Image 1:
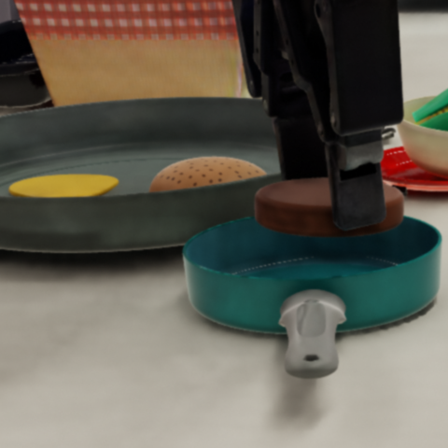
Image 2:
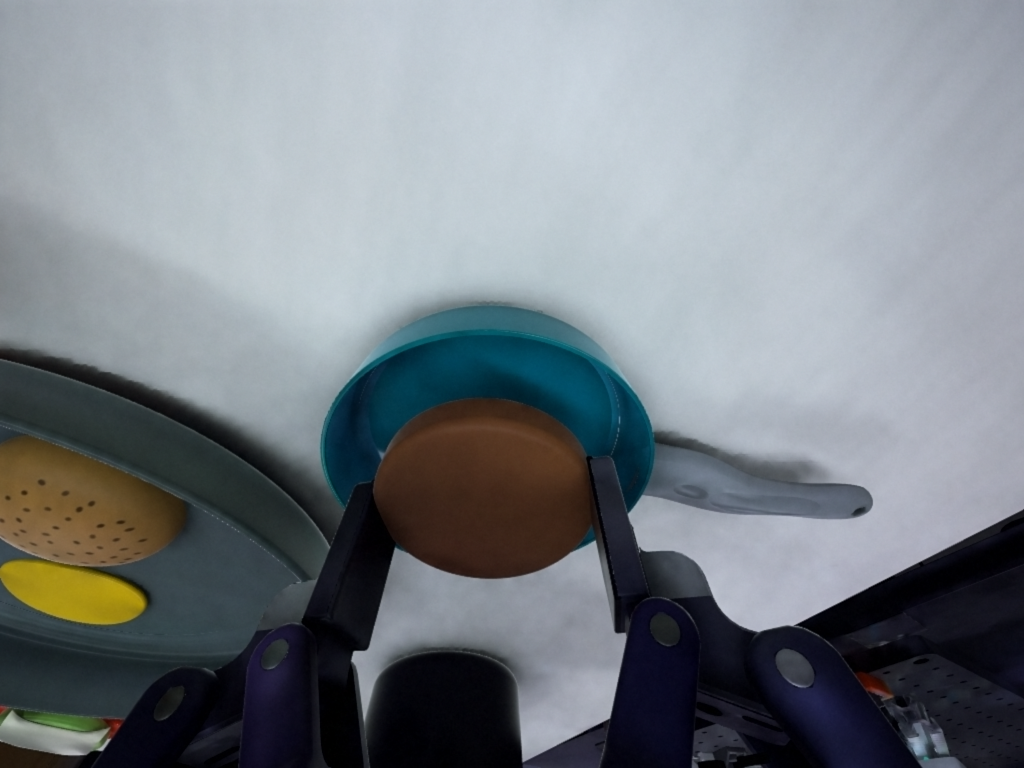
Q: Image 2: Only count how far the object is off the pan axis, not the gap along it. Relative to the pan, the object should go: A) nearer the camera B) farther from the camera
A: B
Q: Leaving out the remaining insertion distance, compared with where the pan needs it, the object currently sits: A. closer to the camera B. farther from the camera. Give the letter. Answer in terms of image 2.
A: A
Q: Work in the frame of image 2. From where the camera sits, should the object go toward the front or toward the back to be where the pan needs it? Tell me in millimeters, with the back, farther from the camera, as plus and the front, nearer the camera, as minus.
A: +8 mm
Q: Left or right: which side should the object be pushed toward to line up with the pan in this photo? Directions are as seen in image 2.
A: right
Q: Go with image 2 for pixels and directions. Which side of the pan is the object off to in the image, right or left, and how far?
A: Left, 1 mm
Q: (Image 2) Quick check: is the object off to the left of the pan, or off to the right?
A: It's off to the left.
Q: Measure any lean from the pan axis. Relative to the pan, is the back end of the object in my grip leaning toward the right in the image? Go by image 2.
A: No
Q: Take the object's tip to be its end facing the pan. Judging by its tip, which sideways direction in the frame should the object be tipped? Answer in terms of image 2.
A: Left
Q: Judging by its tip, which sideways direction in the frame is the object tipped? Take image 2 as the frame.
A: Right
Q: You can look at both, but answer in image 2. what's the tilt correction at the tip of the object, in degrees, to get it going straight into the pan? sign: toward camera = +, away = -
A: +3.5°
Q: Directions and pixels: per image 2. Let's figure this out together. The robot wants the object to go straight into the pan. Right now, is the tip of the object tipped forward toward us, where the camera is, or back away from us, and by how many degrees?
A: Back away from us, 3.5 degrees.
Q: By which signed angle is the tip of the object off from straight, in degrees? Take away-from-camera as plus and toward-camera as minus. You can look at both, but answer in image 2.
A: +3.5°
